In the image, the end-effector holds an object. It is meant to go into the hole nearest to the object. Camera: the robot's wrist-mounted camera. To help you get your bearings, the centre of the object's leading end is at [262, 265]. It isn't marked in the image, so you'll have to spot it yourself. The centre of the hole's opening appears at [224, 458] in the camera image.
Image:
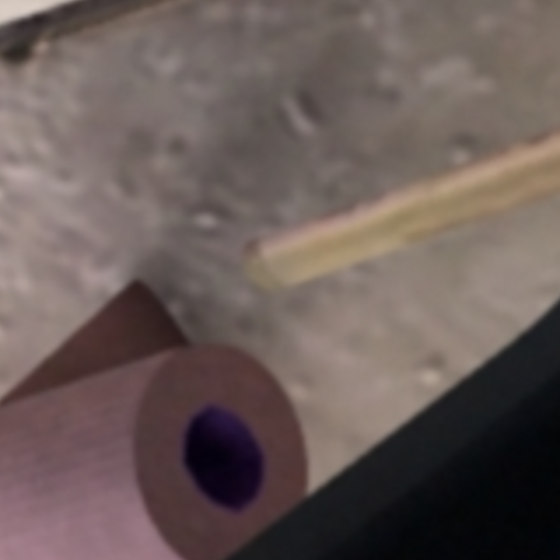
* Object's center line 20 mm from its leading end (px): [467, 193]
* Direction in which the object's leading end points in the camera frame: [-0.78, 0.33, 0.53]
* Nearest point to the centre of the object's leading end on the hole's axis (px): [235, 455]
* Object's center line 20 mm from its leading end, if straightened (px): [466, 193]
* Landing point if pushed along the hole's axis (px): [252, 269]

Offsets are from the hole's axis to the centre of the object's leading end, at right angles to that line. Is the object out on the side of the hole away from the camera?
Yes

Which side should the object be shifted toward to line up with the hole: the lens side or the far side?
the lens side
